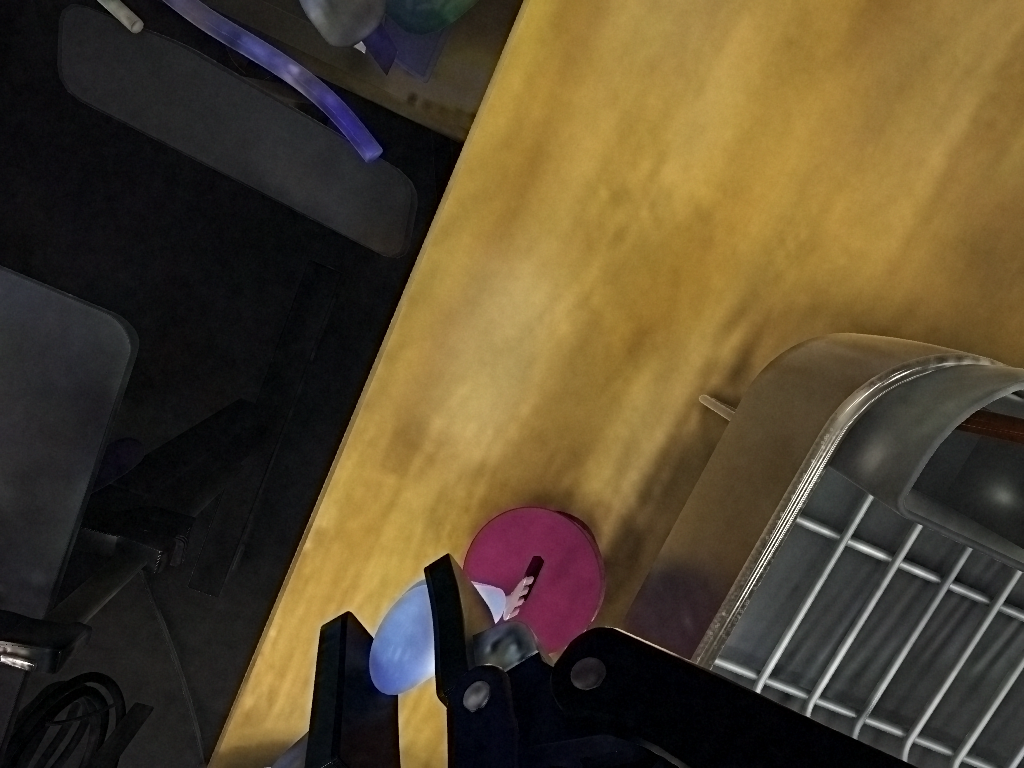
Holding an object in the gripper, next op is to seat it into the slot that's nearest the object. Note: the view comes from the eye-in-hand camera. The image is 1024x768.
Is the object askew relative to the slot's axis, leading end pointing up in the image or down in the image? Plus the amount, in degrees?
1.0° up
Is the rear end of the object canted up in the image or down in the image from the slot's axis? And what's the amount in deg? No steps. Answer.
1.0° down
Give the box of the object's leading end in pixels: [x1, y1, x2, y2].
[513, 575, 534, 615]
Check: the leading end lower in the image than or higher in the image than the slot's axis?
lower
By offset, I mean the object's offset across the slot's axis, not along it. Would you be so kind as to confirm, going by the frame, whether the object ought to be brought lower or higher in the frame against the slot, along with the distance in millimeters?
Higher, 6.2 mm
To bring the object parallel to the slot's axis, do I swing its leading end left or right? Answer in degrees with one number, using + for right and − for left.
-0.3
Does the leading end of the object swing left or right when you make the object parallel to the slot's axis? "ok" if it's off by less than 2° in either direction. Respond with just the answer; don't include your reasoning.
ok
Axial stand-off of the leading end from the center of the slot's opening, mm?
Unclear from nearly end-on: probably 5 to 36 mm. A look from the side would help.
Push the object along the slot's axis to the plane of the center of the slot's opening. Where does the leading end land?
(535, 592)
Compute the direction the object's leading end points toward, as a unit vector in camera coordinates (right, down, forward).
[0.22, 0.27, 0.94]
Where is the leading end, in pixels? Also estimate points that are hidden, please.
(524, 595)
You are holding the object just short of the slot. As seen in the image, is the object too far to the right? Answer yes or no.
Yes
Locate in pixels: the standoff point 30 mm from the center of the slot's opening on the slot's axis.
(517, 580)
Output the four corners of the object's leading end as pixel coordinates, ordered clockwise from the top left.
(531, 575), (534, 577), (517, 615), (513, 613)
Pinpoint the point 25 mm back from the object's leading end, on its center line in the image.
(511, 600)
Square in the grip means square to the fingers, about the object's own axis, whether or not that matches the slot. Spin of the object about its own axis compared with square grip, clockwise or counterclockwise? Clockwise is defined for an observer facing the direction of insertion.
counterclockwise
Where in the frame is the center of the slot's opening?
(529, 578)
